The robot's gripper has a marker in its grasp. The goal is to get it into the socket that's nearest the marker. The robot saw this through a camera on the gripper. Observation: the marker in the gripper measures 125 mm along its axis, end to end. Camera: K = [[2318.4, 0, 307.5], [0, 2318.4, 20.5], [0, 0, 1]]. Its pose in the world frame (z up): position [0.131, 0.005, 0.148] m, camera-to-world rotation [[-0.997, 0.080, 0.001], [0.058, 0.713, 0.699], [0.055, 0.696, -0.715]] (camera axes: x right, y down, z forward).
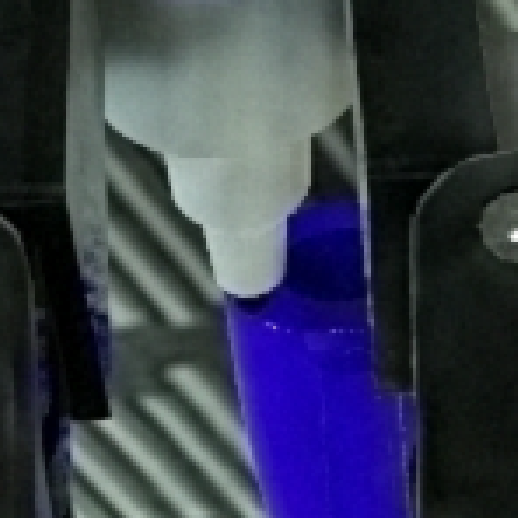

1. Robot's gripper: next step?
Tilt the marker's back end 13 degrees farther from the camera, pivoting on its leading end. Shift the marker 8 mm right and 8 mm farther from the camera. Then push it straight in.

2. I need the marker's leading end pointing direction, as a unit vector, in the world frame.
[0.02, 0.98, -0.19]

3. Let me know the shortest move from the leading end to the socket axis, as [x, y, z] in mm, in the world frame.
[-8.3, 0.4, -8.6]

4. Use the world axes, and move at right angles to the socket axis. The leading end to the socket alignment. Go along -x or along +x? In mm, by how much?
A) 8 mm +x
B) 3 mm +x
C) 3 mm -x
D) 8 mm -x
D

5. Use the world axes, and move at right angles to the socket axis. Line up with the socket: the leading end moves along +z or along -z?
-z

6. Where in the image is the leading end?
(254, 314)

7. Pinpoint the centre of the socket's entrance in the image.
(344, 265)

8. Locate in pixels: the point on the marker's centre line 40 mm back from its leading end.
(228, 63)

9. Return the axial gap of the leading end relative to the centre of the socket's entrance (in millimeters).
4 mm

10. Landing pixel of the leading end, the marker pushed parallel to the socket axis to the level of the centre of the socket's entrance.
(257, 343)

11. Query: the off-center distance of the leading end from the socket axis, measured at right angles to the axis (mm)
12 mm
